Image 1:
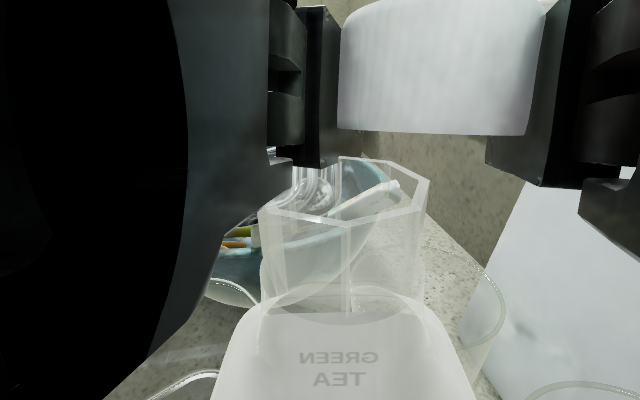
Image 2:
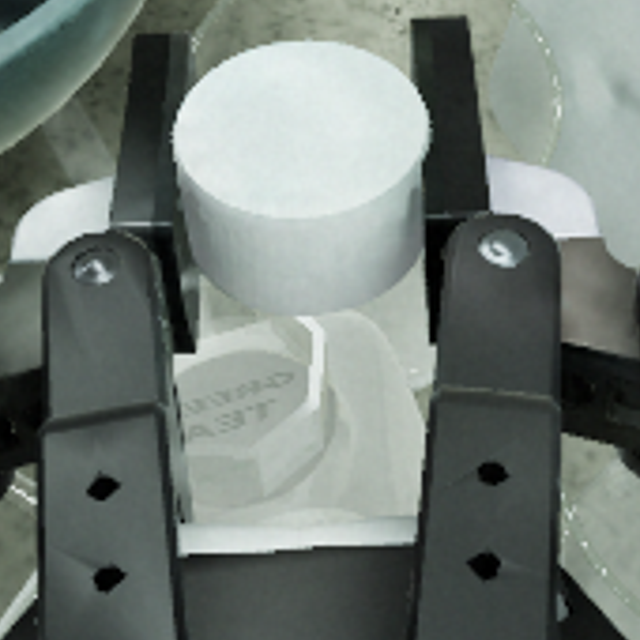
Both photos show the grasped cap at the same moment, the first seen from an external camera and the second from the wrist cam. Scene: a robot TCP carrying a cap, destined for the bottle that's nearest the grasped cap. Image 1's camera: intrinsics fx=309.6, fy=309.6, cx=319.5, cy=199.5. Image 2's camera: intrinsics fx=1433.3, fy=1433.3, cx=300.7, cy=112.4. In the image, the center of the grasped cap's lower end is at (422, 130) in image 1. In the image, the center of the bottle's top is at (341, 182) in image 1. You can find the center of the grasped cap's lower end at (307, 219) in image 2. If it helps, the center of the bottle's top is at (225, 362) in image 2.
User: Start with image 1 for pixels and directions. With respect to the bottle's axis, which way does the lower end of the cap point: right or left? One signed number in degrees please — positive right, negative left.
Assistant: -1

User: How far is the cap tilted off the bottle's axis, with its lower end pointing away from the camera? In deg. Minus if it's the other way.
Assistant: -12

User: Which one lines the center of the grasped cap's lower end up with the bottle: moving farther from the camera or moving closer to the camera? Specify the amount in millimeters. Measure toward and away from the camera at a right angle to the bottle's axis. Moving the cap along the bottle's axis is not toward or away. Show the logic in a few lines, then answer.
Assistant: Image 1: lower end at (422, 130), bottle at (341, 182)
Image 2: lower end at (307, 219), bottle at (225, 362)
Let g be the gap along the axis, d the offset away from image 1's camera, and s the offset to the right in image 1
s ≈ 12.0 mm
In image 1 it looks 9.0 mm out along the axis: 0.92 g + 0.38 d - 0.06 s = 9.0
In image 2 it looks 14.7 mm out along the axis: 0.42 g + 0.9 d - 0.1 s = 14.7
Solving: g = 4.0 mm, d = 15.8 mm
Answer: closer, 15.8 mm
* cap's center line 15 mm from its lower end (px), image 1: (433, 36)
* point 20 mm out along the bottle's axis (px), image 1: (341, 21)
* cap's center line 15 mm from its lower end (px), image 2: (301, 133)
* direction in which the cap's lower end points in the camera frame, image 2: [0.05, 0.72, 0.69]
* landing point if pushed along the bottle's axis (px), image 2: (309, 235)
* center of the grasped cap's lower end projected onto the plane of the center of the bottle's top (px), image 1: (420, 152)
